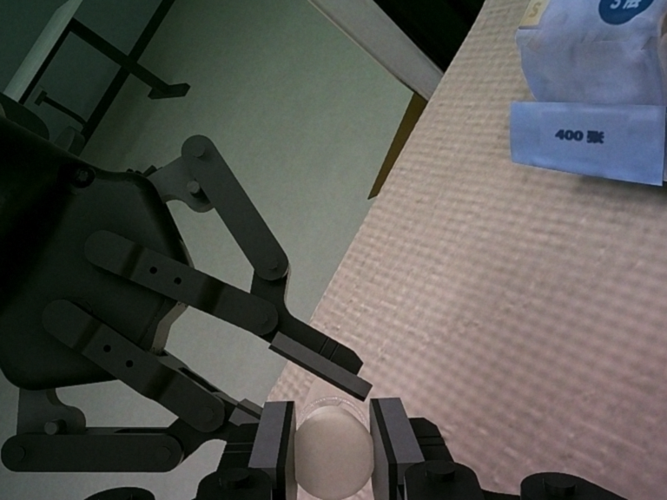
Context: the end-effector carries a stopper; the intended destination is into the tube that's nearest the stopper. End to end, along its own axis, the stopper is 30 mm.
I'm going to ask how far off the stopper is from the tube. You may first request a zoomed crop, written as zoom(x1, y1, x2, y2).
zoom(260, 370, 390, 500)
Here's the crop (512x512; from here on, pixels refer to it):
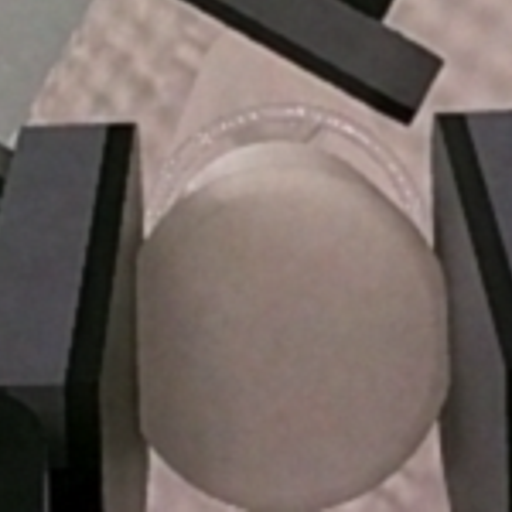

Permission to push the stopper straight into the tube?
Yes. It's lined up and straight, so slide it straight in.
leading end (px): (279, 263)
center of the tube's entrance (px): (284, 252)
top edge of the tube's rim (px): (284, 121)
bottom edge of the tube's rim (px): (284, 385)
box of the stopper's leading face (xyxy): [157, 139, 401, 389]
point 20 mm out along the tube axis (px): (286, 290)
